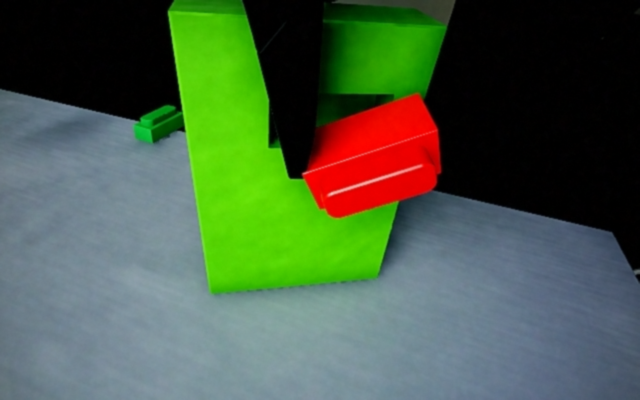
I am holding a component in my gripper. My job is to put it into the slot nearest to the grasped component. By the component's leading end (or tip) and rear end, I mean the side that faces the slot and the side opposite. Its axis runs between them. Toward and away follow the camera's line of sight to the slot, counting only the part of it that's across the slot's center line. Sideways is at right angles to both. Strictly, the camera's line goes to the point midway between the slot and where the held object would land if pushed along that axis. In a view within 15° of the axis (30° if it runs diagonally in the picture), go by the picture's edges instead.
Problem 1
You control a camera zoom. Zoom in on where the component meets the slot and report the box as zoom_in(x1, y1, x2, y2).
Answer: zoom_in(200, 0, 530, 330)
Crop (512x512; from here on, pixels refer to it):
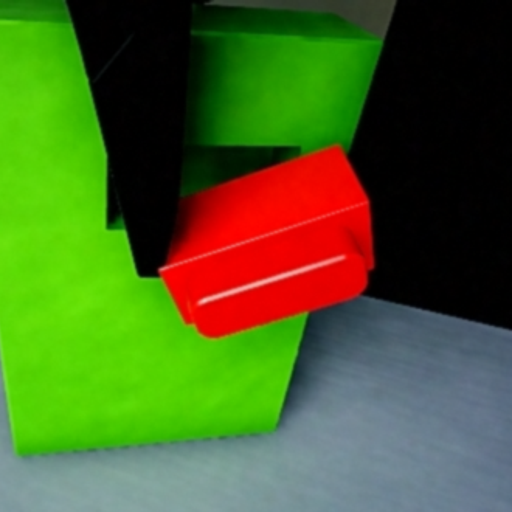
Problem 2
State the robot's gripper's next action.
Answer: Swing the component's rear end 7° right and 7° to the near side, pivoting on its leading end. Roll it 24° clockwise, as seen from its rear end. Move the component 5.9 mm left and 4.8 mm to the near side. Then push it straight in.
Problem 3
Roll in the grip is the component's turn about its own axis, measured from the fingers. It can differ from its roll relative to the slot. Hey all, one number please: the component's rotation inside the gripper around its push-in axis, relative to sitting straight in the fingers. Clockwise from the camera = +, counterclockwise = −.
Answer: -28°
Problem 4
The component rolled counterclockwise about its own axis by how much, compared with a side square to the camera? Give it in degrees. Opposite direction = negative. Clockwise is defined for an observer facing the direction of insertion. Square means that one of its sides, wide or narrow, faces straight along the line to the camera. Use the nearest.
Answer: -2
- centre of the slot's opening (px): (202, 189)
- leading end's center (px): (251, 208)
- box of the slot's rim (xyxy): [106, 143, 302, 230]
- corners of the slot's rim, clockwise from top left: (106, 143), (302, 146), (284, 227), (106, 230)
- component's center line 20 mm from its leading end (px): (278, 290)
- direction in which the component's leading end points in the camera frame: [-0.13, -0.74, 0.66]
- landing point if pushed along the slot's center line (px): (242, 193)
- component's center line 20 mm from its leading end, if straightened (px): (288, 273)
